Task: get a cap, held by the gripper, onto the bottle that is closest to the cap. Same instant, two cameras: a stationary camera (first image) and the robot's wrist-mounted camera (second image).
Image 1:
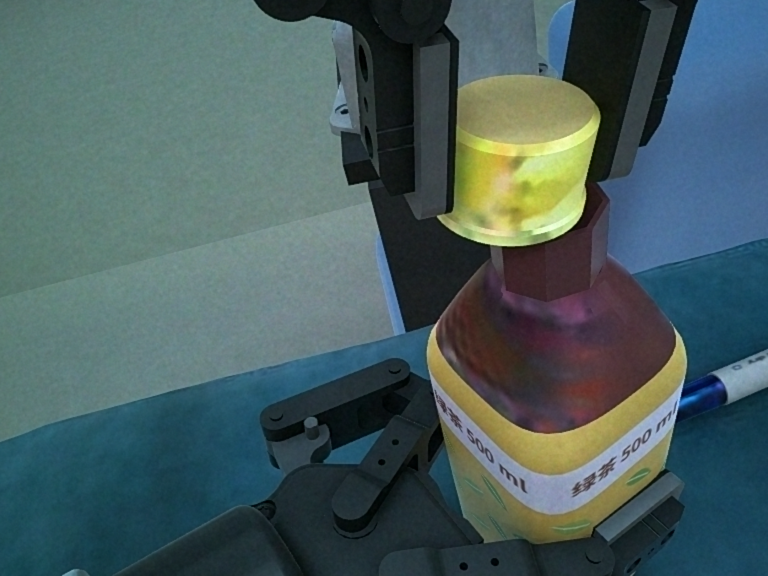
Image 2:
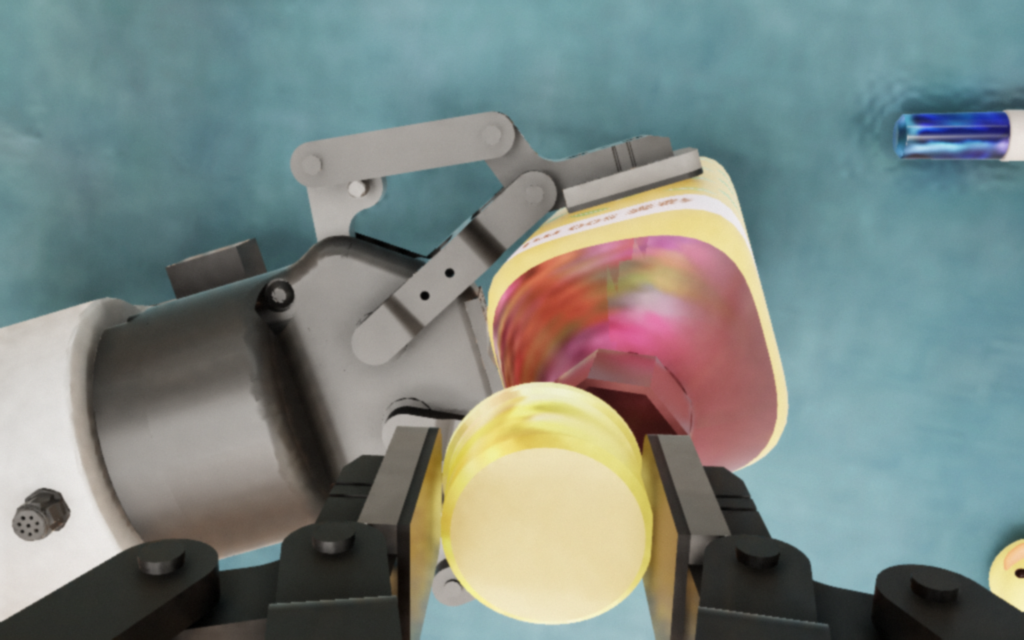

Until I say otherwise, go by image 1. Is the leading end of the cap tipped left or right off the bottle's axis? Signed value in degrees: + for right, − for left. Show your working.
Leading end at (506, 199)
20 mm back along its center line: (515, 118)
If it were straight, that would be at (500, 122)
The difference has a component of 15.2 px right
At about 5.11 px/mm, that's 15.2 / 5.11 = 3.0 mm
Its back end leans asin(3.0 / 20) = 9° that way, so its leading end points left
Answer: -9
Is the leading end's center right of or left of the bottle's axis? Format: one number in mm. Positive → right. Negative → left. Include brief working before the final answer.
Leading end at (506, 199), bottle at (545, 201)
Gap along the axis ≈ 6.4 mm
Pushed straight on, it lands at (507, 221)
Its miss has a component of 39.1 px left
Scale that way ≈ 4.47 px/mm
Offset = 39.1 / 4.47 = 8.7 mm
Answer: -8.7
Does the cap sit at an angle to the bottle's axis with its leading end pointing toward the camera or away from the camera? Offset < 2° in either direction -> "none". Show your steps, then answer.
Leading end at (506, 199)
20 mm back along its center line: (515, 118)
If it were straight, that would be at (500, 122)
The difference has a component of 3.5 px away from the camera
At about 2.86 px/mm, that's 3.5 / 2.86 = 1.2 mm
Its back end leans asin(1.2 / 20) = 3° that way, so its leading end points toward the camera
Answer: toward
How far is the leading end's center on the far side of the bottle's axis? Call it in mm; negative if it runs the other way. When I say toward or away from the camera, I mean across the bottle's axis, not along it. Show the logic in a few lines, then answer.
Image 1: leading end at (506, 199), bottle at (545, 201)
Image 2: leading end at (543, 474), bottle at (609, 453)
Let g be the gap along the axis, d the offset away from image 1's camera, and s the offset to the right in image 1
s ≈ -8.7 mm
In image 1 it looks 0.8 mm out along the axis: 0.76 g + 0.65 d + 0.02 s = 0.8
In image 2 it looks 6.0 mm out along the axis: 0.38 g - 0.9 d + 0.2 s = 6.0
Solving: g = 6.3 mm, d = -5.9 mm
Answer: -5.9
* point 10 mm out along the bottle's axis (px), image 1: (545, 166)
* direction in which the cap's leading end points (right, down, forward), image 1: [0.03, 0.72, 0.70]
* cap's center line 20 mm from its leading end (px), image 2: (543, 528)
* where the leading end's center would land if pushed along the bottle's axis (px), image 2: (548, 459)
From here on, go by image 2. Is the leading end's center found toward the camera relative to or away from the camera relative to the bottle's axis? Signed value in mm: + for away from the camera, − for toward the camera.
4.6
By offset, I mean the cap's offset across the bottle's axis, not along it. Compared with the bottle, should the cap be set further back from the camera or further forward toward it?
Further forward
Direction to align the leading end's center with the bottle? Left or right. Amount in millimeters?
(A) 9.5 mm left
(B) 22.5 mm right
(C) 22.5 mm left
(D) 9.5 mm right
D
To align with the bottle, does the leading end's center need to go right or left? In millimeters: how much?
right, 9.5 mm
